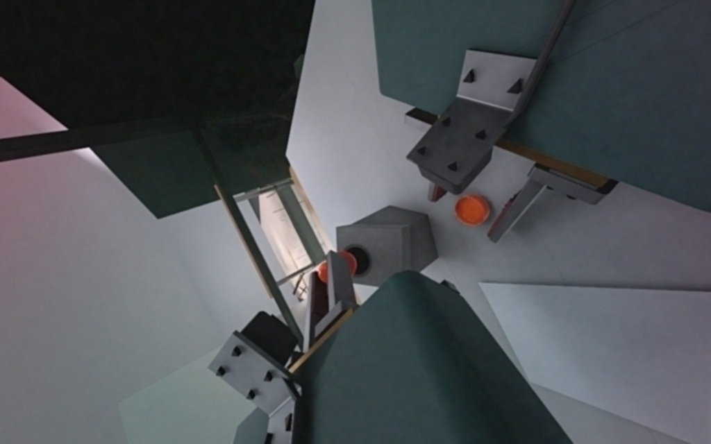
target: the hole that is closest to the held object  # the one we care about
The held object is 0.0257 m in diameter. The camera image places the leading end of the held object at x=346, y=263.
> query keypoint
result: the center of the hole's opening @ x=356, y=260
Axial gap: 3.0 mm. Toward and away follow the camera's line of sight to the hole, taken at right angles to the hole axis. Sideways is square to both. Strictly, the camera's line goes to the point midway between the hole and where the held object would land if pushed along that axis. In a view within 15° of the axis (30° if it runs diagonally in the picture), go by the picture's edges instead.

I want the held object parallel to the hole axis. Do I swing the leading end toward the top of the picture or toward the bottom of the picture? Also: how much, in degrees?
up, 0.4°
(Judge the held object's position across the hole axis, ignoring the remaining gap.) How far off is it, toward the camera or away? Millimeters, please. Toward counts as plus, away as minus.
-9 mm
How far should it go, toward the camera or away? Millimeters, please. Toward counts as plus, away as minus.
+9 mm
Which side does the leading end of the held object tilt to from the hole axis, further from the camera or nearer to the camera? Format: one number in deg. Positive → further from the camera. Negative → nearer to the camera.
+0.5
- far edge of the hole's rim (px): x=345, y=266
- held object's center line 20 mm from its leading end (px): x=335, y=268
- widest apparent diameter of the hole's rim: 29 px
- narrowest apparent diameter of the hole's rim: 25 px
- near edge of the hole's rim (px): x=367, y=254
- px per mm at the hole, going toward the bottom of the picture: 1.1
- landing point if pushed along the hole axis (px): x=348, y=262
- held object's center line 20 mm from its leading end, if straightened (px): x=335, y=269
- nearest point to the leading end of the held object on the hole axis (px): x=354, y=261
